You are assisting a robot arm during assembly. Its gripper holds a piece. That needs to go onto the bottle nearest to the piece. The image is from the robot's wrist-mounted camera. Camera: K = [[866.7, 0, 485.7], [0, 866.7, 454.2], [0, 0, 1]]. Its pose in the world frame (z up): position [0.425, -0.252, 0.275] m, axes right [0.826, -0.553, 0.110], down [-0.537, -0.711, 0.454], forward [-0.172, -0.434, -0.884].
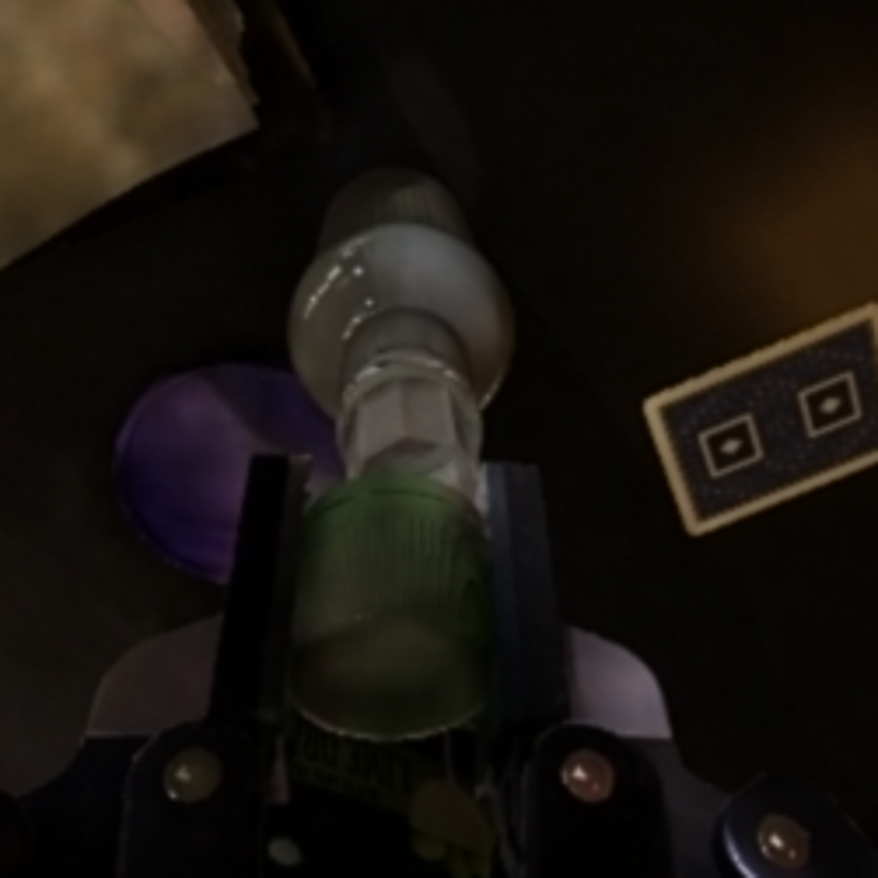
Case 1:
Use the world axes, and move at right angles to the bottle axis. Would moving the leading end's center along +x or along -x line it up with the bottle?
+x
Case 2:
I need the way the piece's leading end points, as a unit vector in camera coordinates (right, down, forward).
[-0.08, -0.66, 0.74]
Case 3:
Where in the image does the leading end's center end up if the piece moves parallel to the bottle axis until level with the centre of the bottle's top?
(392, 492)
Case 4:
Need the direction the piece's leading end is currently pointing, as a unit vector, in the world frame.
[0.17, 0.19, -0.97]
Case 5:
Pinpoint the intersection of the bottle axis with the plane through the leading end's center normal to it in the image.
(417, 537)
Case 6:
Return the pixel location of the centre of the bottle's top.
(414, 490)
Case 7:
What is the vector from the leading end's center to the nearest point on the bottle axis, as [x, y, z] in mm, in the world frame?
[2.7, -1.7, 0.0]
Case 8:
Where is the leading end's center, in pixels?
(393, 539)
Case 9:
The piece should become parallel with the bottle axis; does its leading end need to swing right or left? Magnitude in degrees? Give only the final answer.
Left, 2°
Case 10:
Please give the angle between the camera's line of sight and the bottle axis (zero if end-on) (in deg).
29°
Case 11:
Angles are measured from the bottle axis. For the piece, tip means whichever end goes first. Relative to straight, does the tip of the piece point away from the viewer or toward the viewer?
toward
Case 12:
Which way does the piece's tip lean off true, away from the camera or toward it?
Toward
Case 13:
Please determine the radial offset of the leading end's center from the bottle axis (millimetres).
3 mm
